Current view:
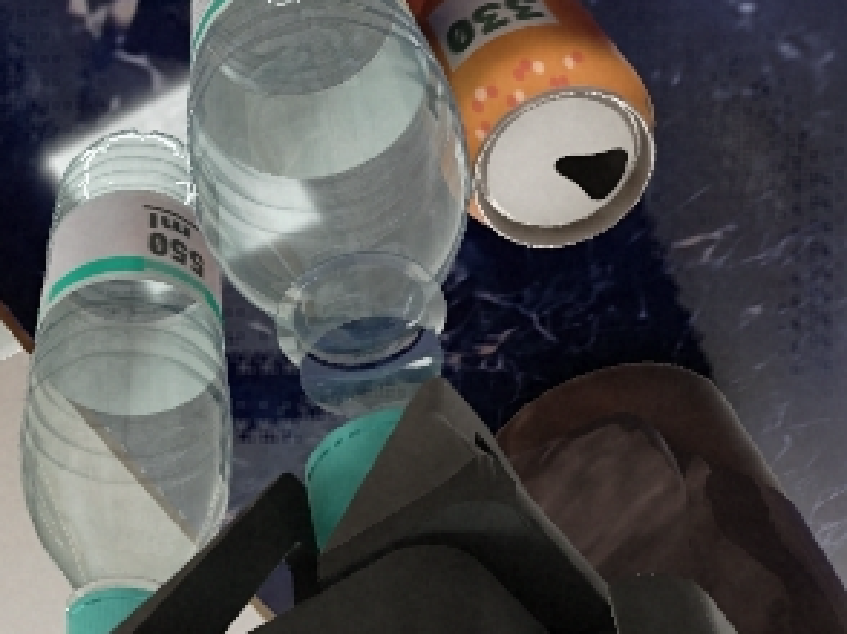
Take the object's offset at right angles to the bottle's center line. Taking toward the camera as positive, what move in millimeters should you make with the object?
13.2 mm
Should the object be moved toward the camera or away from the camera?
toward the camera
